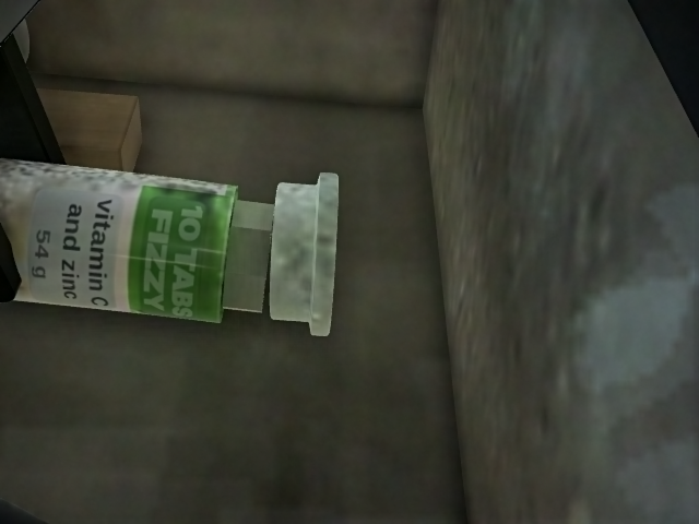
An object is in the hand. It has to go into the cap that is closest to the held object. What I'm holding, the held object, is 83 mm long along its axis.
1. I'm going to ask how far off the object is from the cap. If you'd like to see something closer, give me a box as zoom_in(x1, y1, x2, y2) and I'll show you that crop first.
zoom_in(0, 60, 420, 480)
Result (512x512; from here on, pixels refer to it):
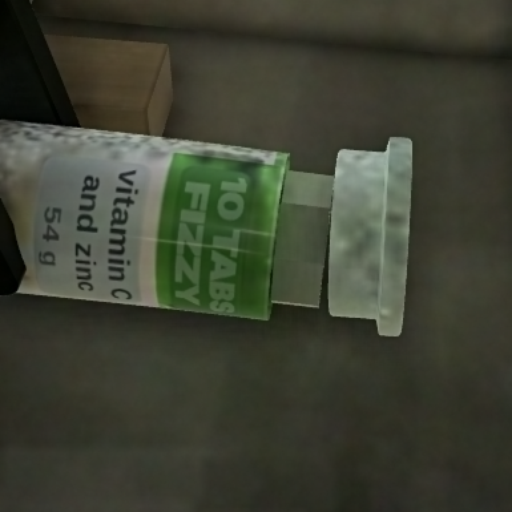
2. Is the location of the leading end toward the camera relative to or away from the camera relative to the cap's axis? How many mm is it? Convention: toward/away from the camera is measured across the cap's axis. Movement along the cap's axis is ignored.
Hard to tell from this view: probably between 10 mm toward and 8 mm away. I'd look again from closer, or from another side.
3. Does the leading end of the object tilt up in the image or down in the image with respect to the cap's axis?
Down
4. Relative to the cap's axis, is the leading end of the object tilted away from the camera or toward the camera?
Away
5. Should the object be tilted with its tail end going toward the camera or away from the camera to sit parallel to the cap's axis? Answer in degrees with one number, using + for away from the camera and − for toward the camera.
3
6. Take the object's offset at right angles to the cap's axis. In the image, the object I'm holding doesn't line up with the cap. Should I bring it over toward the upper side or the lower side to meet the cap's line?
upper
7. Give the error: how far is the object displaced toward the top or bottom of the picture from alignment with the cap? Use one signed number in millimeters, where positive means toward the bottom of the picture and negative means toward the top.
+2 mm
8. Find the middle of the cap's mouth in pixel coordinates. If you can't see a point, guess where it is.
(335, 232)
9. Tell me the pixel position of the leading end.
(326, 243)
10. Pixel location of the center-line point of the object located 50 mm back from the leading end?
(30, 208)
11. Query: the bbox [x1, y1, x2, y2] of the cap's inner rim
[329, 154, 341, 310]
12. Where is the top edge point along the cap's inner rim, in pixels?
(339, 153)
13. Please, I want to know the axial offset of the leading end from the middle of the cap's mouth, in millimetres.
2 mm
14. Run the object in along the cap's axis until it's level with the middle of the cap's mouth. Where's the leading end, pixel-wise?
(335, 243)
